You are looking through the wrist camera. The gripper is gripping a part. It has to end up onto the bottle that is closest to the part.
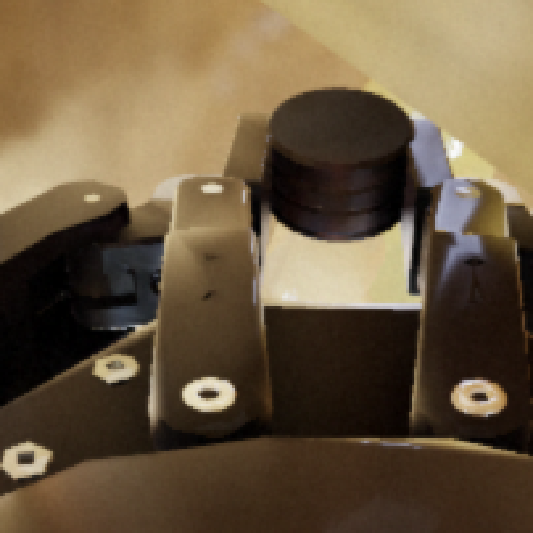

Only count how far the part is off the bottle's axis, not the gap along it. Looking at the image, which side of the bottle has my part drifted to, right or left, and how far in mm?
Left, 2.3 mm
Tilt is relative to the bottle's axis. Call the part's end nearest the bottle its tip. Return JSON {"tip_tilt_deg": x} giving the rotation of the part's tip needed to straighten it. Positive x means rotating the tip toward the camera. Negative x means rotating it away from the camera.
{"tip_tilt_deg": -8.5}
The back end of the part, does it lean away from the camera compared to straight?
Yes
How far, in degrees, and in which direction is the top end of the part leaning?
16.2° to the left
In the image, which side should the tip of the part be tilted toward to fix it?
Left
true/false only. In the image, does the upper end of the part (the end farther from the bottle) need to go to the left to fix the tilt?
false
